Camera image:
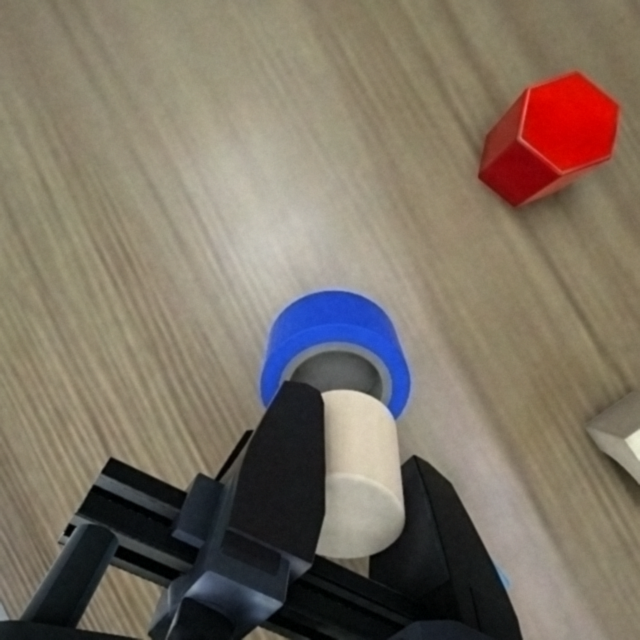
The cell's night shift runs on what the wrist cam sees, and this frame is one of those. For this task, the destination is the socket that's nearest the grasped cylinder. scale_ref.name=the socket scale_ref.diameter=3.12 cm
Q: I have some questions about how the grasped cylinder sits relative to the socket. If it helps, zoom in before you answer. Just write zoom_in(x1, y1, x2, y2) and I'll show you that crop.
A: zoom_in(200, 320, 510, 630)
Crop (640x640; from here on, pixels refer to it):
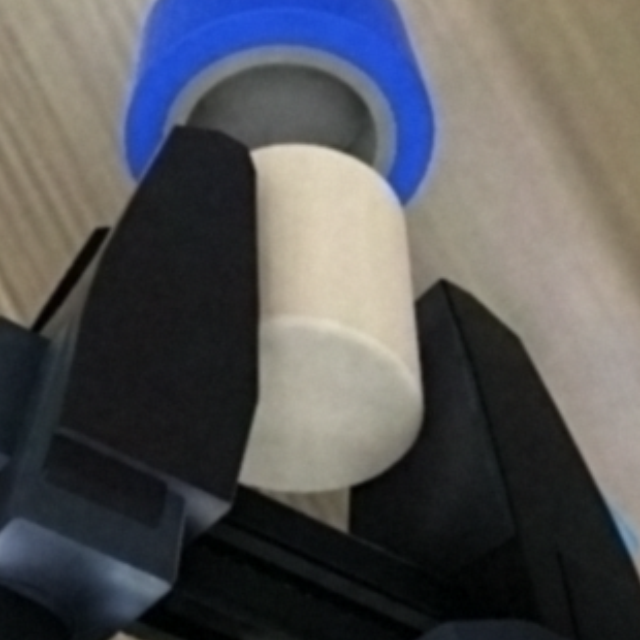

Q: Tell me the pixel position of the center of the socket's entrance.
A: [279, 146]

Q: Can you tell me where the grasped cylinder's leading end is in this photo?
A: [298, 225]

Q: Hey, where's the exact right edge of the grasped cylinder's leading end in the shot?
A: [405, 224]

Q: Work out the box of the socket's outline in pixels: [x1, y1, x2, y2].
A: [182, 62, 376, 221]

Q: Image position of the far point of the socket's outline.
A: [286, 221]

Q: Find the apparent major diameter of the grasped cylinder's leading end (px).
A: 211 px

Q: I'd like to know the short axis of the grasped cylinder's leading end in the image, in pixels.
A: 159 px

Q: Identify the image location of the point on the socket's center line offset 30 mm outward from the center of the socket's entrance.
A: [289, 284]

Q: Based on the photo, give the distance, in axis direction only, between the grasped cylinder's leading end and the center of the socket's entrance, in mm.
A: 22.8 mm

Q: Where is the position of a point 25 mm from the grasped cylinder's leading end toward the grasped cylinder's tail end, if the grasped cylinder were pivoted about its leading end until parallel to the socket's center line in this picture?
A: [312, 376]

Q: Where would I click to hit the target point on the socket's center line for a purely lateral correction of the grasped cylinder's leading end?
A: [287, 245]

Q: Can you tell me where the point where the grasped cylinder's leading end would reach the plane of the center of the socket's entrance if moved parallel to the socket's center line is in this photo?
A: [289, 127]

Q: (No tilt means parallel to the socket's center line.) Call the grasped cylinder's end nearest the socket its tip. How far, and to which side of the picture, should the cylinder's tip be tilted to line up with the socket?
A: 5° to the left

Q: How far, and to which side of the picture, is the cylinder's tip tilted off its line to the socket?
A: 5° to the right

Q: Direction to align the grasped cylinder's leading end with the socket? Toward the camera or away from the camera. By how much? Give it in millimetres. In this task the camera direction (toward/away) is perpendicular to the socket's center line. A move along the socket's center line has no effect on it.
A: Away, 3.5 mm

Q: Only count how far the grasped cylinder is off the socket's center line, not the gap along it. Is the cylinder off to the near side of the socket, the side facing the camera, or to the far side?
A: near

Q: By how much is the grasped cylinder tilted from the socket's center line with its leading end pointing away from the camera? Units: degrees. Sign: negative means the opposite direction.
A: -1
